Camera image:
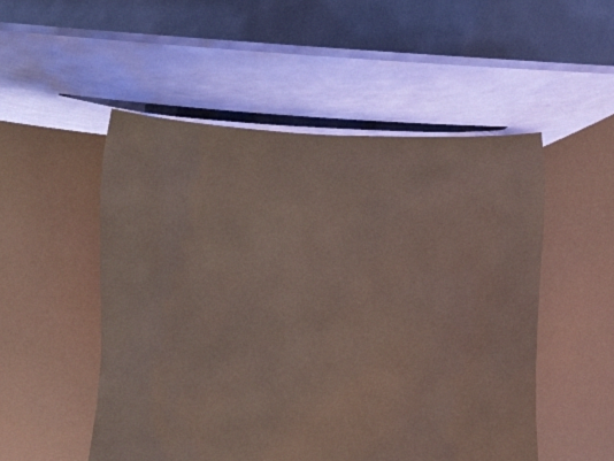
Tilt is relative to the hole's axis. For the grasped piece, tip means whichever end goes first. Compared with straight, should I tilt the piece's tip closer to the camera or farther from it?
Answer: Closer to the camera.

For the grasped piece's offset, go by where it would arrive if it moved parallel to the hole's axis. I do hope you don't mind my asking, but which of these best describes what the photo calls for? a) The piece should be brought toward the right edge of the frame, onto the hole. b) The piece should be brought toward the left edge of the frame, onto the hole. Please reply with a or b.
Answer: b
